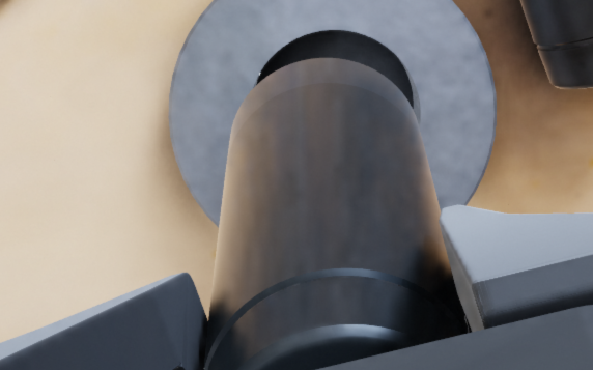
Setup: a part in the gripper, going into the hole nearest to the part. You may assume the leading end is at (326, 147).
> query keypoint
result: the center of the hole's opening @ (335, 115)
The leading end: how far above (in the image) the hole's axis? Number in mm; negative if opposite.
0
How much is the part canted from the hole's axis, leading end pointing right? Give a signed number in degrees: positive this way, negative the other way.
-0.9
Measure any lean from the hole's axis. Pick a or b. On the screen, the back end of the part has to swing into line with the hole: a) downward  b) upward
b
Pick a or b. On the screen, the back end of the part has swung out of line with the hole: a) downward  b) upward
a
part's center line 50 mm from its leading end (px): (335, 282)
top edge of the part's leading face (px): (325, 56)
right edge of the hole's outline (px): (420, 114)
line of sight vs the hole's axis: 7.9°
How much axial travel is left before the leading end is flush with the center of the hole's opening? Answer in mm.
Hard to tell from nearly end-on: probably 21 to 46 mm. A side view would settle it.
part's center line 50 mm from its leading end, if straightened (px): (328, 206)
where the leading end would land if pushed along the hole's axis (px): (325, 118)
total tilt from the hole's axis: 13.3°
